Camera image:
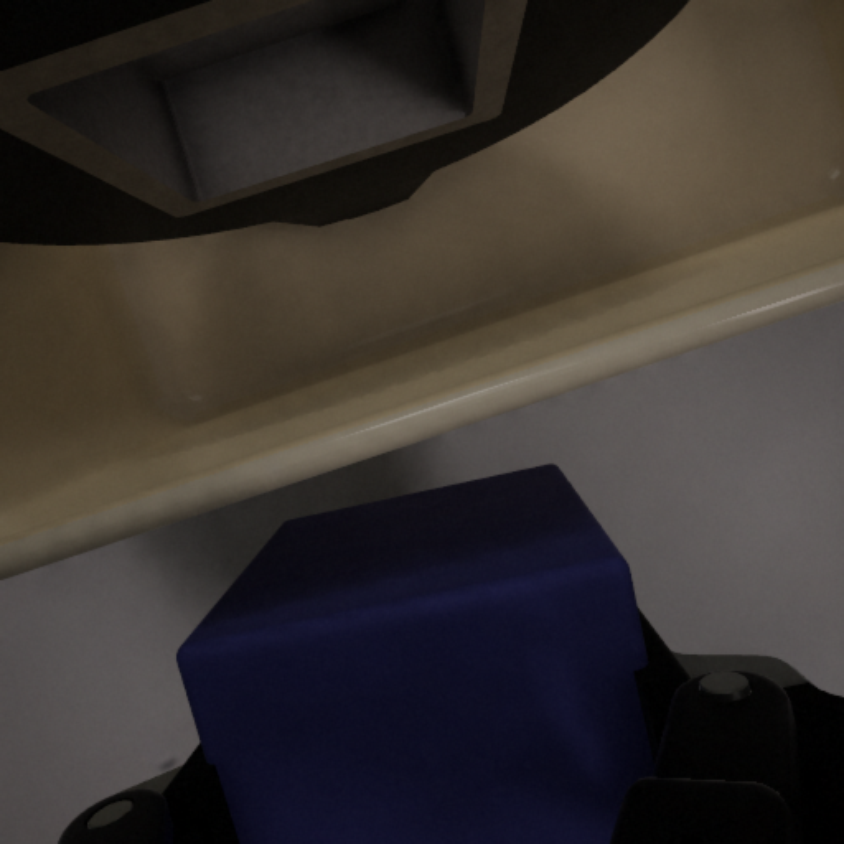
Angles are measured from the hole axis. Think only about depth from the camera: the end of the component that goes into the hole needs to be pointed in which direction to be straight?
Away from the camera
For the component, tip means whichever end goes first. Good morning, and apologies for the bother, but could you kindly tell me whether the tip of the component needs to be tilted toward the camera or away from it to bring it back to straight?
Away
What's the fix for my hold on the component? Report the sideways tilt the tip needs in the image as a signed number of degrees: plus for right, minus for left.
-3.3°
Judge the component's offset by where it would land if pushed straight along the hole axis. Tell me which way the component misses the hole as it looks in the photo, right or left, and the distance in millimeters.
Left, 3.6 millimeters
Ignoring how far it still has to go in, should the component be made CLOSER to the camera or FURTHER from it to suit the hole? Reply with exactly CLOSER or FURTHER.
FURTHER
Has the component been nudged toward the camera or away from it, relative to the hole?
Toward it
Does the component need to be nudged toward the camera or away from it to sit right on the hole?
Away from it
